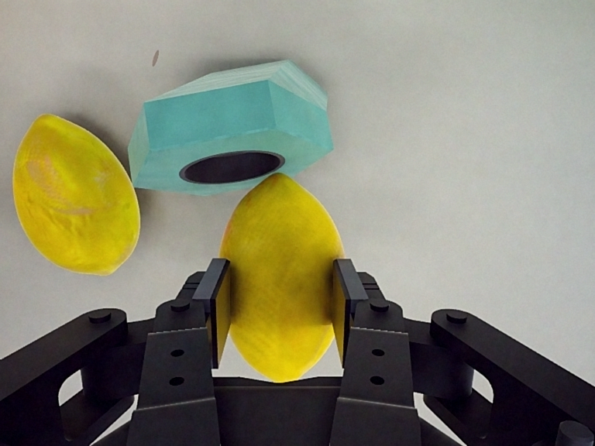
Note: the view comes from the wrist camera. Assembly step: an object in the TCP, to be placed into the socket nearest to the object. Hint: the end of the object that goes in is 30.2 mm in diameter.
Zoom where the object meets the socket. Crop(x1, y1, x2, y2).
crop(130, 70, 480, 420)
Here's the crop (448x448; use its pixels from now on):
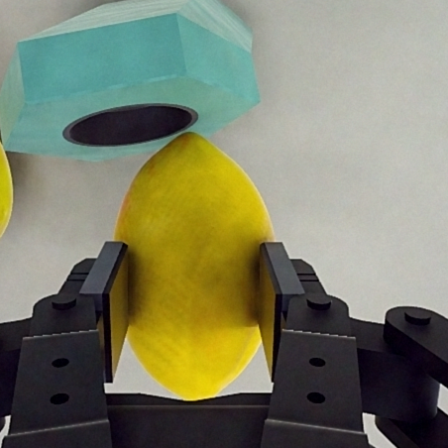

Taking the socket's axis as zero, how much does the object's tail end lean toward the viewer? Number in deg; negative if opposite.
-10

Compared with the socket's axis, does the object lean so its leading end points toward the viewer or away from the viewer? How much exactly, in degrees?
Toward, 10 deg

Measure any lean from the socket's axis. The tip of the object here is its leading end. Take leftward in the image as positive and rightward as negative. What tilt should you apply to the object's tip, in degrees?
8°

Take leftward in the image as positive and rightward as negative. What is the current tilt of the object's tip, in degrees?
-8°

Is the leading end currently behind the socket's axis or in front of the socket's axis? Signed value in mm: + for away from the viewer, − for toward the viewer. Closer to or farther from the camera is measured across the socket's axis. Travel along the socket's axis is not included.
3

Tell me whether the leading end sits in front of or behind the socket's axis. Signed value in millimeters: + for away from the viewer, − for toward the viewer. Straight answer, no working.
3

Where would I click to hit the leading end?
(189, 131)

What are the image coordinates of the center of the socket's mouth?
(131, 127)

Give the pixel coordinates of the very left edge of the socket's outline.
(70, 137)

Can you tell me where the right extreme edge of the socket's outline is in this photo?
(192, 117)

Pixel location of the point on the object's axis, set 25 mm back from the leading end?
(191, 215)

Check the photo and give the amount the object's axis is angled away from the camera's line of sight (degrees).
84 deg

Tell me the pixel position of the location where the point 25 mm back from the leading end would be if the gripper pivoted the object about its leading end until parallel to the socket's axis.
(203, 213)

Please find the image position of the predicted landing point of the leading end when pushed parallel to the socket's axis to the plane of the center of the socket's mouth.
(187, 121)
